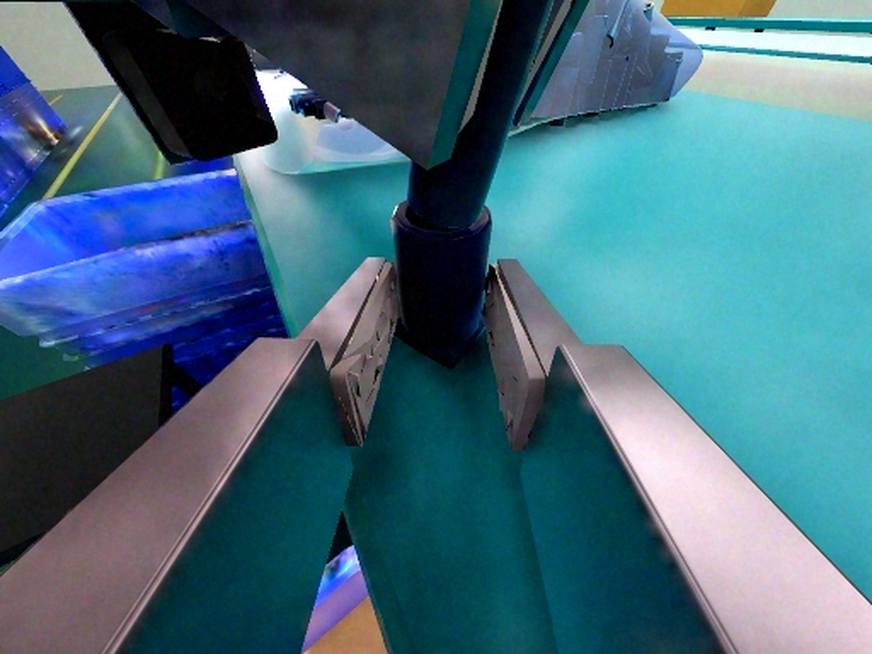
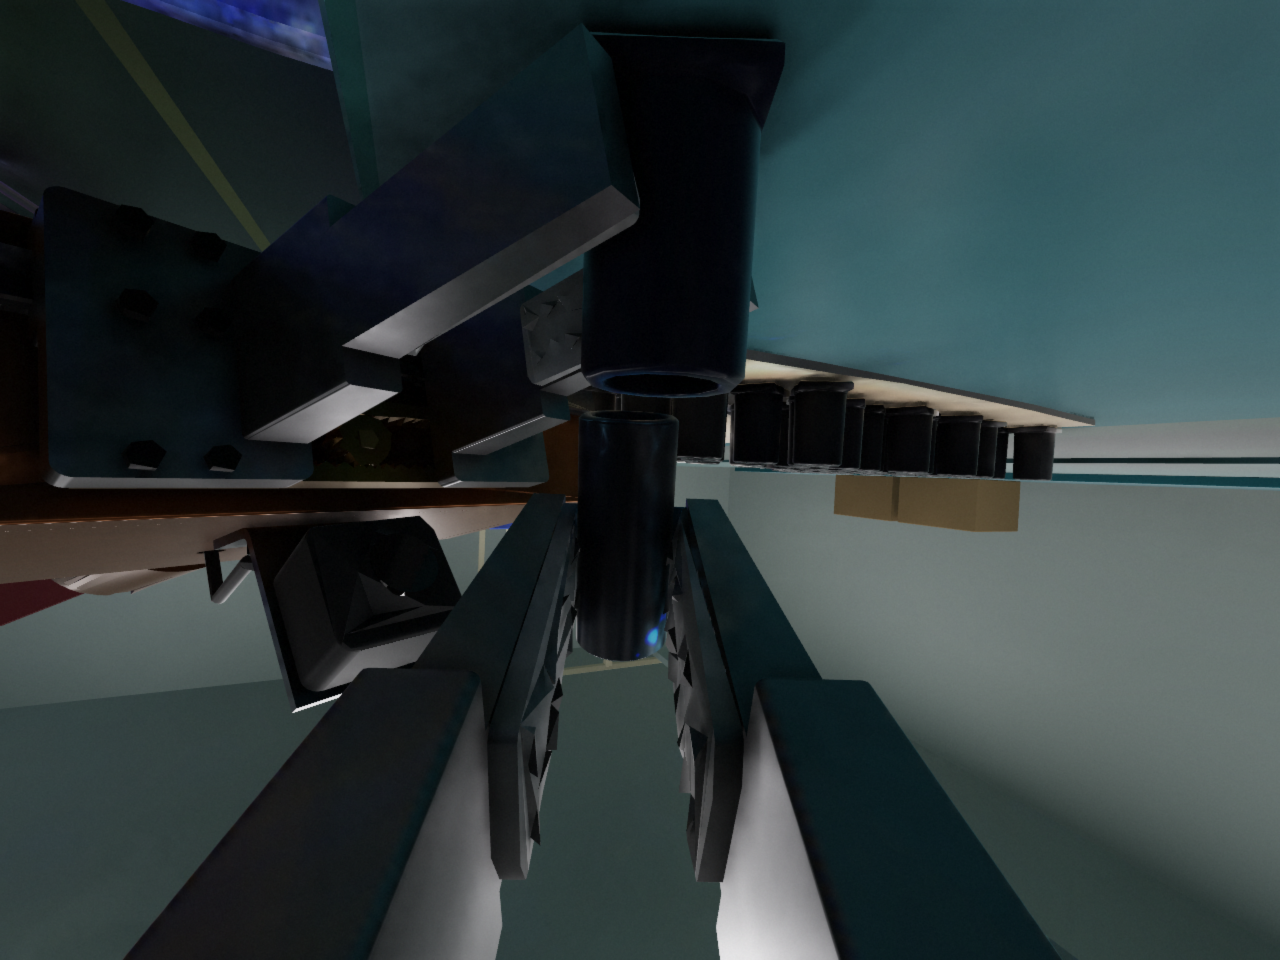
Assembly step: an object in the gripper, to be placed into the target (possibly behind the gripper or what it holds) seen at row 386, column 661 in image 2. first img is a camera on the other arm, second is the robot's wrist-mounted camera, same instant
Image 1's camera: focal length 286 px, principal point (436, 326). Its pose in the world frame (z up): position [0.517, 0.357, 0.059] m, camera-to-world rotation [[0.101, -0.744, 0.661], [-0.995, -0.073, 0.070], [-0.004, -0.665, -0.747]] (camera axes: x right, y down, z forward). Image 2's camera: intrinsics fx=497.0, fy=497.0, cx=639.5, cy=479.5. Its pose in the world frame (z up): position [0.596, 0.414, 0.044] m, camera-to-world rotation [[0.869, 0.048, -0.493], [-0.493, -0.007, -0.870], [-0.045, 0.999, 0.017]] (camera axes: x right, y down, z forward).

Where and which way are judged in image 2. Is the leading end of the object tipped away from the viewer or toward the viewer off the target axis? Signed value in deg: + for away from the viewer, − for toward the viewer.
-12.4
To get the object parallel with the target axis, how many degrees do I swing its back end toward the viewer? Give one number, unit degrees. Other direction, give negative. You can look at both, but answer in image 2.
+12.4
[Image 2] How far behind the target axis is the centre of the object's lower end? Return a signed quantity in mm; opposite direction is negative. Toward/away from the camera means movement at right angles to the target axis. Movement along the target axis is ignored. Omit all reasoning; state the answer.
+3
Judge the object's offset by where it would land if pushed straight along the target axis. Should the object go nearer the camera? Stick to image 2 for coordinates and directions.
Yes
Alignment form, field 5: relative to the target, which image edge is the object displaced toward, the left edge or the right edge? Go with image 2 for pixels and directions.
Left edge
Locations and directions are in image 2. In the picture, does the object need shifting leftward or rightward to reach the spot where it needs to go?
It needs shifting rightward.
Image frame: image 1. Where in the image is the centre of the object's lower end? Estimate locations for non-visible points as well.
(444, 205)
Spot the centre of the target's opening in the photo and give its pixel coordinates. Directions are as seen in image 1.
(441, 211)
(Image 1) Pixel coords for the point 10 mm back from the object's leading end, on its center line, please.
(458, 141)
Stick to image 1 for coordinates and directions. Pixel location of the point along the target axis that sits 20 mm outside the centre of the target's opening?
(443, 68)
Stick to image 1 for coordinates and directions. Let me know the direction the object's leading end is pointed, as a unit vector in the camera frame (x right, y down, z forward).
[-0.17, 0.56, 0.81]
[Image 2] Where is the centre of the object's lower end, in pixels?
(629, 415)
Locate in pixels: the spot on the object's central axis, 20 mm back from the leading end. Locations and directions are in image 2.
(623, 564)
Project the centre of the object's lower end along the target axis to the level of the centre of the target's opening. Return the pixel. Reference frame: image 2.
(630, 388)
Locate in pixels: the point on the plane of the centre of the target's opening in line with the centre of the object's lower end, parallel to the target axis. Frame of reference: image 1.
(443, 224)
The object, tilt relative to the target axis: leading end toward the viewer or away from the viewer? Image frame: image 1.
away
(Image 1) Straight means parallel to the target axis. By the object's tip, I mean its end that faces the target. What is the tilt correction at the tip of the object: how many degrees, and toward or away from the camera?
7.0° toward the camera
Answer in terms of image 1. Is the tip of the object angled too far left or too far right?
Too far left
